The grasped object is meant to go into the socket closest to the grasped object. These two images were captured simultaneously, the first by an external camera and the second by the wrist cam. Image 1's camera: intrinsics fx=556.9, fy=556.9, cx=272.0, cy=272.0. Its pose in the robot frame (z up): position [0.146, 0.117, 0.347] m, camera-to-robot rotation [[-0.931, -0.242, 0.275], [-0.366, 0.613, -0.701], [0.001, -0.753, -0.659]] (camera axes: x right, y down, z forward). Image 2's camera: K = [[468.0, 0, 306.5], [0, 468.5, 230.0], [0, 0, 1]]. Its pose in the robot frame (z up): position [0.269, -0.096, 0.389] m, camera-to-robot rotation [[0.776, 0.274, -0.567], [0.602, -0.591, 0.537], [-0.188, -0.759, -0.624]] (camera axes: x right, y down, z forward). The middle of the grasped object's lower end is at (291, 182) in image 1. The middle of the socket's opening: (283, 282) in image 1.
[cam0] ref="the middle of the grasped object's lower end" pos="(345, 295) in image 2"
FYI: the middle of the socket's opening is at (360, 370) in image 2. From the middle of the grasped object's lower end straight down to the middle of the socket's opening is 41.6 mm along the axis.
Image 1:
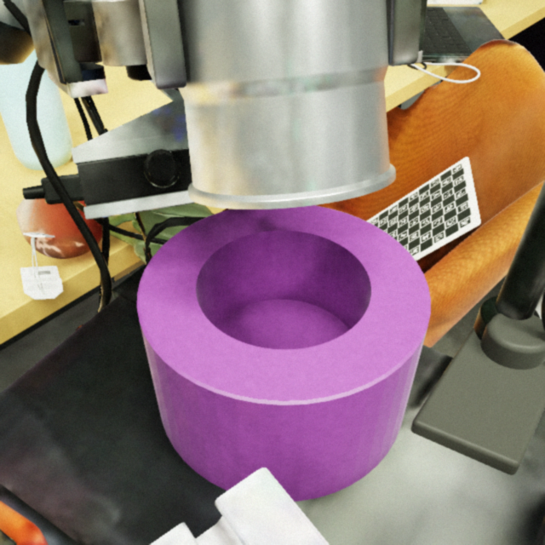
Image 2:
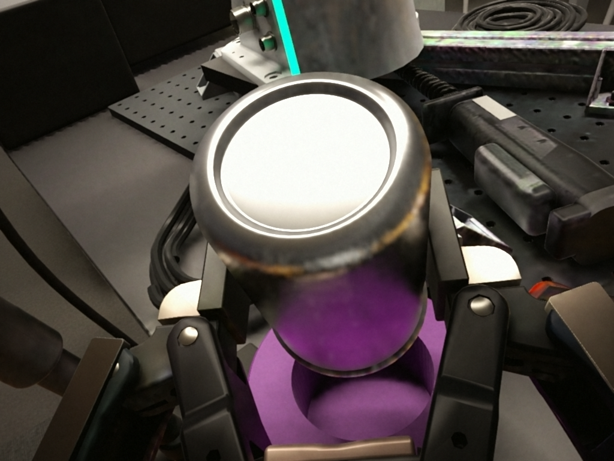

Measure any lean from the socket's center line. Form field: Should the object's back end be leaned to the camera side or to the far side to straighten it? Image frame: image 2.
The back end should be leaned 21° to the far side.

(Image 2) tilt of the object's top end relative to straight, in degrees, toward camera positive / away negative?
+21°

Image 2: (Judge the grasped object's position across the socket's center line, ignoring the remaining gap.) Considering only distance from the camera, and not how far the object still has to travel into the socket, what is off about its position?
It is too far from the camera
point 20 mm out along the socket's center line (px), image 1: (284, 235)
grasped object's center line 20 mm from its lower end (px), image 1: (284, 109)
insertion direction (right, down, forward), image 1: [0.00, 0.75, 0.66]
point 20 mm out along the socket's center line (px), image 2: (354, 340)
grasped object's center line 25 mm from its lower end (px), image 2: (336, 267)
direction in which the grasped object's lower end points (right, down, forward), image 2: [0.18, 0.47, 0.86]
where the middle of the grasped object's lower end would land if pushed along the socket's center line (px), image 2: (358, 362)
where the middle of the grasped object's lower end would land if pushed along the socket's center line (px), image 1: (288, 290)
